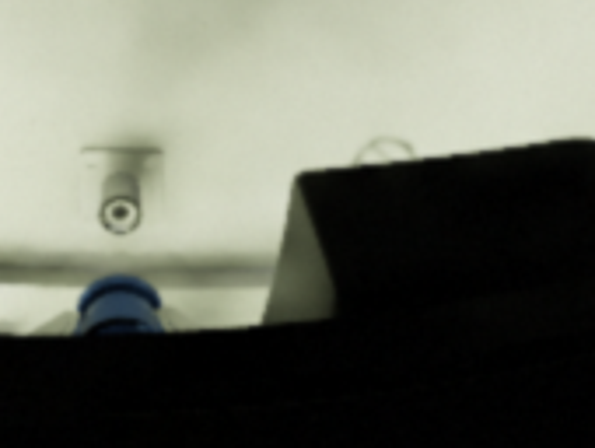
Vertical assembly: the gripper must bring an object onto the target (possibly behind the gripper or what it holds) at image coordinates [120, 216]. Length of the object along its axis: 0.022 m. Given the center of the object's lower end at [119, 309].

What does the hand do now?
Shift the object 5 mm closer to the camera. Then slide it straight on.
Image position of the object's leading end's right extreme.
[163, 308]
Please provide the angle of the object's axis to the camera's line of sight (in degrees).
29 degrees
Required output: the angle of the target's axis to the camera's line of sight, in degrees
23 degrees
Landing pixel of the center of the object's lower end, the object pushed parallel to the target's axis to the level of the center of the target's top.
[119, 238]
